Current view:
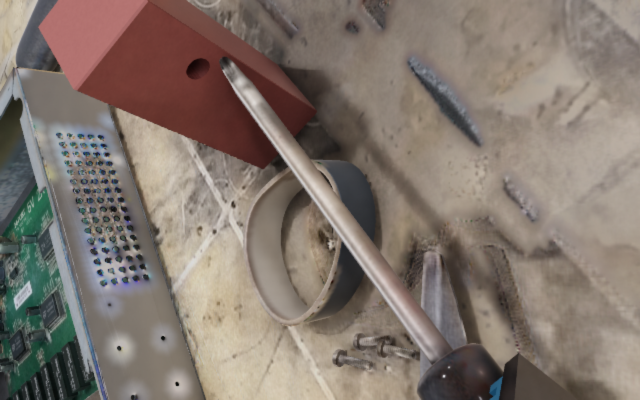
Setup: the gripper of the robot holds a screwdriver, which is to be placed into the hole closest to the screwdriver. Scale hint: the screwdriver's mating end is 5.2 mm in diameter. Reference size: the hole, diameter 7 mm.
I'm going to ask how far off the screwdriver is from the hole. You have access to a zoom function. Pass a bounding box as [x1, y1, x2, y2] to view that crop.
[170, 0, 330, 160]
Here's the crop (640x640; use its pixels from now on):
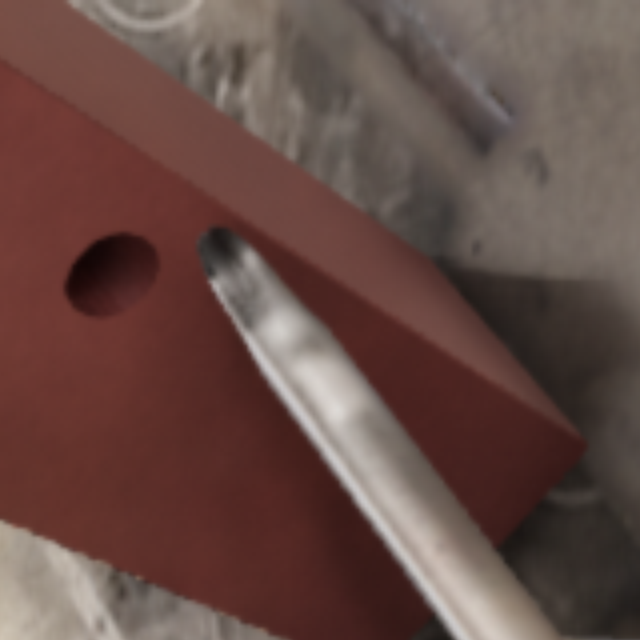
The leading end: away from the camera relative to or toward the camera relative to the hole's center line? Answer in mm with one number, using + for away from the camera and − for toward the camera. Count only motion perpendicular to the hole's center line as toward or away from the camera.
-2
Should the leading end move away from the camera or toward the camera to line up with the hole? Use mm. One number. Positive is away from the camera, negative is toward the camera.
+2
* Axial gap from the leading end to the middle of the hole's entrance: 4 mm
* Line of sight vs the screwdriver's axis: 46 degrees
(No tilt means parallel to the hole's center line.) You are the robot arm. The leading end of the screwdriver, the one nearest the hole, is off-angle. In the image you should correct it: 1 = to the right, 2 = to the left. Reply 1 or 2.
2
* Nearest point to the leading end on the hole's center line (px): [139, 312]
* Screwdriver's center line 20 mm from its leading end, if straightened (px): [351, 414]
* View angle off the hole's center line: 45 degrees
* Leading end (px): [207, 233]
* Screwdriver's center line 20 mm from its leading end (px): [345, 421]
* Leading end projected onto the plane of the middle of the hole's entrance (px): [179, 198]
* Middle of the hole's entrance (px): [112, 276]
